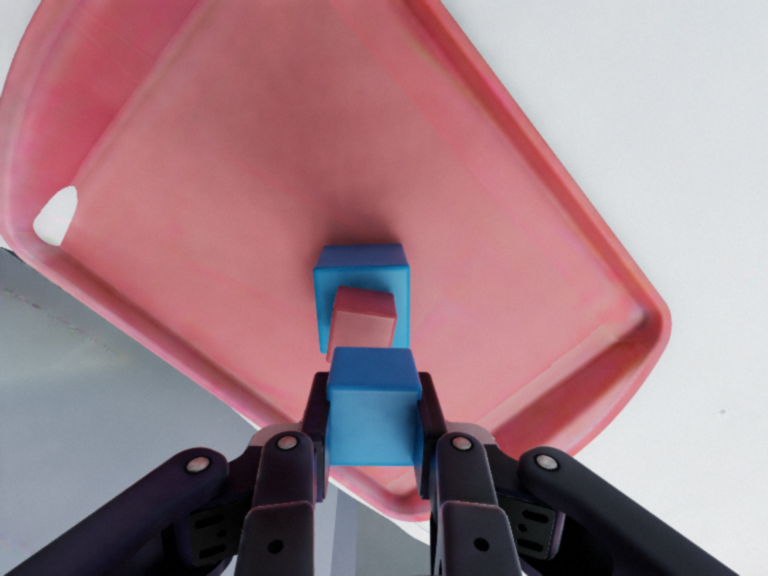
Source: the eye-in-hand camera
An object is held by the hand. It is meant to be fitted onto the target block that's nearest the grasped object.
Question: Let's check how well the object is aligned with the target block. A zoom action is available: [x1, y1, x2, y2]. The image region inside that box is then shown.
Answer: [290, 300, 510, 520]
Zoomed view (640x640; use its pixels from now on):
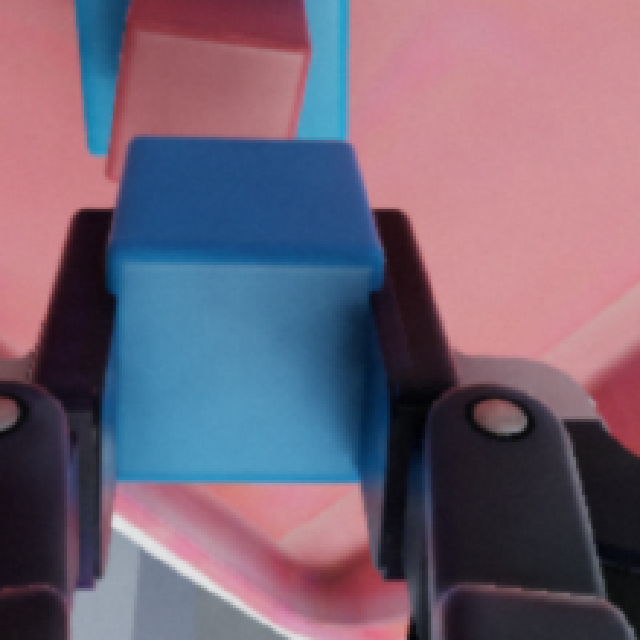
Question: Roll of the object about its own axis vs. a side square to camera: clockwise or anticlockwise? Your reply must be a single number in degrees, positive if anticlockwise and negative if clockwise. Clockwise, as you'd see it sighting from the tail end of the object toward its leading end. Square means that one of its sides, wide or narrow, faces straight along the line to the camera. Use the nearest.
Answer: -3
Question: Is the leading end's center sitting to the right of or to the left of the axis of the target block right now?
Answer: Right
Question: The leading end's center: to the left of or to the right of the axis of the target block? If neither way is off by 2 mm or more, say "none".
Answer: Right
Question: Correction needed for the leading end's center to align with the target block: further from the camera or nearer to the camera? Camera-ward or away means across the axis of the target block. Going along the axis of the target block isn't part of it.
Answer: Nearer
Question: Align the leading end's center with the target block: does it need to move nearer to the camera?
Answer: Yes
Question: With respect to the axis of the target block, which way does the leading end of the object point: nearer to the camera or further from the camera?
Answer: Further
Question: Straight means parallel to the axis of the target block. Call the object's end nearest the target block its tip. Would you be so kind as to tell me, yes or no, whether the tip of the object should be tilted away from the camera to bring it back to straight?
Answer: No
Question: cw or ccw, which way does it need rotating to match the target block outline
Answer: cw
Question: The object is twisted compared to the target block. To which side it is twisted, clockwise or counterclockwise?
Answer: Counterclockwise
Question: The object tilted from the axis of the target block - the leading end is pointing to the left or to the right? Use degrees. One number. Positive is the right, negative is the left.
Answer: 0
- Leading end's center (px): (237, 235)
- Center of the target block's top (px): (206, 118)
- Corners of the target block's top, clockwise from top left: (125, 20), (315, 48), (281, 208), (102, 185)
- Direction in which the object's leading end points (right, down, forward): [-0.04, -0.27, 0.96]
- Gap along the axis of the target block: 28.9 mm
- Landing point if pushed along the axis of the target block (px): (236, 127)
